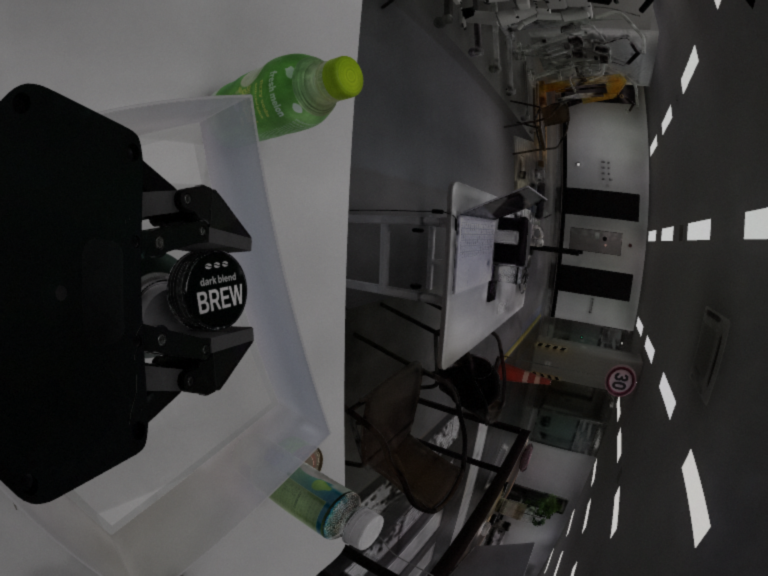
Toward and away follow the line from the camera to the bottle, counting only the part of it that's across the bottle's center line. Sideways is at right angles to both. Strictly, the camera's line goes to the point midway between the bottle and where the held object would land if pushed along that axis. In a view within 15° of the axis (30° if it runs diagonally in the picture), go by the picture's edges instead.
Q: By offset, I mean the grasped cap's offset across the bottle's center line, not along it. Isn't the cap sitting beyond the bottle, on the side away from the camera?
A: Yes
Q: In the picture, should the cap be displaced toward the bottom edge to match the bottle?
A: Yes
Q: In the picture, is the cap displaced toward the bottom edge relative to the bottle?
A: No
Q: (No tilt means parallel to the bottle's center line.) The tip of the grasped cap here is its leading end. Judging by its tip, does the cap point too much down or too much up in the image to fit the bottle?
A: down
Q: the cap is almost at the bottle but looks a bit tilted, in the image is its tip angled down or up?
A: its tip is angled down.
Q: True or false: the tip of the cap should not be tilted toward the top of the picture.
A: False
